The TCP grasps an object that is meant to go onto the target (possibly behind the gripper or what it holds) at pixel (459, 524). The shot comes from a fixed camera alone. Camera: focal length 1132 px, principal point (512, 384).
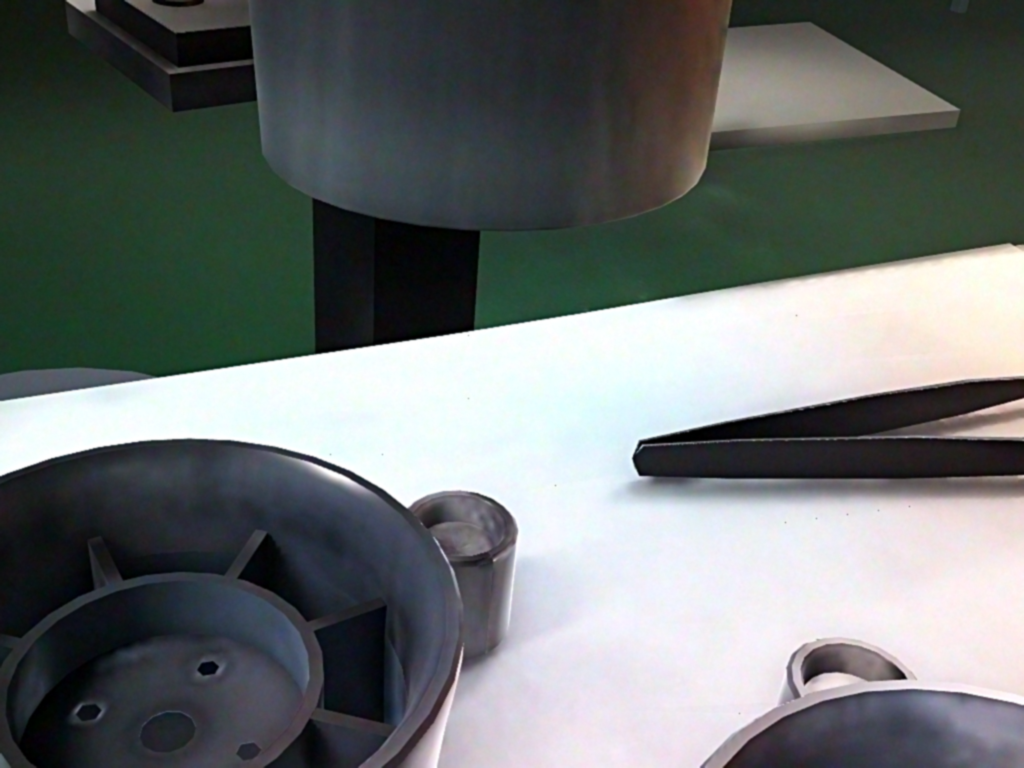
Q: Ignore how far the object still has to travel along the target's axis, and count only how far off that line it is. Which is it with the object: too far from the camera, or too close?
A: Too close to the camera, 2 mm.
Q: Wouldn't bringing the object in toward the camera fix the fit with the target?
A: No
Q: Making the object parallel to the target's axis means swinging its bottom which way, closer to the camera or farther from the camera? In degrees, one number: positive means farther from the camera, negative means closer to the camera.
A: 1
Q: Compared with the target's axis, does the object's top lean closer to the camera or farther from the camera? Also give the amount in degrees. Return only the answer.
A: farther, 1°
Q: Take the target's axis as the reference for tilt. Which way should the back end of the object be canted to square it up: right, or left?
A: It should be canted right.
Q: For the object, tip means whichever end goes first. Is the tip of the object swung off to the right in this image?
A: Yes.
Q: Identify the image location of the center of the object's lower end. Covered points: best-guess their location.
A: (485, 144)
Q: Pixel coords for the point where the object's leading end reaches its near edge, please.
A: (479, 231)
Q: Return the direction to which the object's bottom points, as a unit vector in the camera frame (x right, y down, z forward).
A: [-0.04, 0.86, 0.51]
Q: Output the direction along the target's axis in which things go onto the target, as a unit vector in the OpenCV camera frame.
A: [-0.08, 0.85, 0.52]
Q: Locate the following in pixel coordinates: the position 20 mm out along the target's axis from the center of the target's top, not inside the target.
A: (466, 411)
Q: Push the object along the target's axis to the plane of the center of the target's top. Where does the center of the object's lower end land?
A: (459, 533)
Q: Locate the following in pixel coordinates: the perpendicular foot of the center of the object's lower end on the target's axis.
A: (484, 138)
